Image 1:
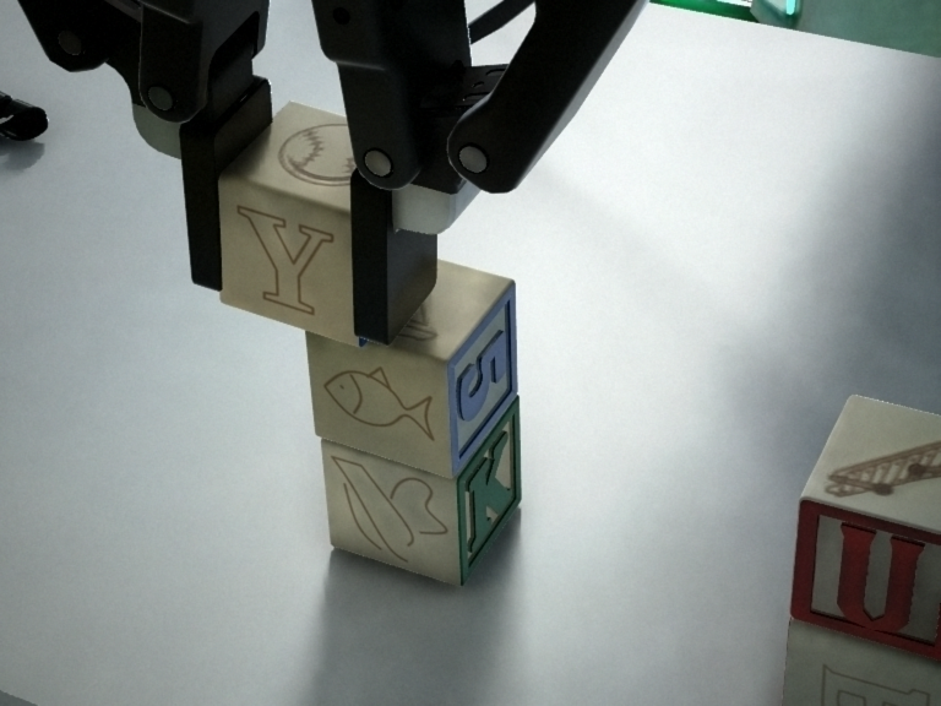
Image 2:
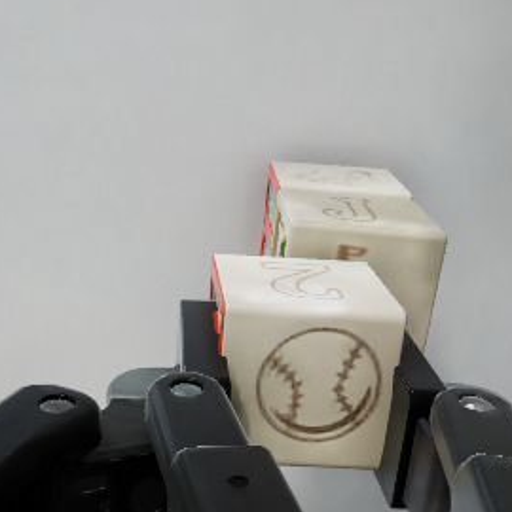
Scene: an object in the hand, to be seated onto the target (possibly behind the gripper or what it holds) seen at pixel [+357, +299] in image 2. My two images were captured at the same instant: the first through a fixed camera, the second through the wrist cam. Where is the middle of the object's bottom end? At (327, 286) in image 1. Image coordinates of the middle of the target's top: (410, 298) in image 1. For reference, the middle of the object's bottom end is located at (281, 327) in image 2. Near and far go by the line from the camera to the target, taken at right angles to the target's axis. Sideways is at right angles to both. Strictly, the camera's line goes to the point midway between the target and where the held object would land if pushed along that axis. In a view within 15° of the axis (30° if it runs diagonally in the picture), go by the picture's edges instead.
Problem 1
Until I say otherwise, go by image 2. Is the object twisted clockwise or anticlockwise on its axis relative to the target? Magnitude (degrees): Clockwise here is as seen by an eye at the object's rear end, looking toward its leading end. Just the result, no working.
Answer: anticlockwise, 1.4°

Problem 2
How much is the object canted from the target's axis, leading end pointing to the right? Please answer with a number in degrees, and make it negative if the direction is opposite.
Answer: -3.0

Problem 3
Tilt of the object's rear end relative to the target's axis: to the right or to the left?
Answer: right
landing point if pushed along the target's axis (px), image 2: (280, 322)
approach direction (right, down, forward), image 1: [0.03, 0.79, 0.62]
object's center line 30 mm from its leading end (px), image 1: (324, 155)
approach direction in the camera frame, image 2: [0.03, -0.35, 0.94]
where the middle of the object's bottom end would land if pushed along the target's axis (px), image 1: (327, 297)
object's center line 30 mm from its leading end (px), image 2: (306, 392)
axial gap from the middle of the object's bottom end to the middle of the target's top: 2.5 mm
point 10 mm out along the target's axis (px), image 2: (366, 318)
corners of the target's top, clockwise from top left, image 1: (377, 238), (517, 276), (446, 363), (301, 320)

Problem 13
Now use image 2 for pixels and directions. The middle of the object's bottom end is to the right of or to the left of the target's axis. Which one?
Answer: left
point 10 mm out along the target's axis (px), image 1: (408, 256)
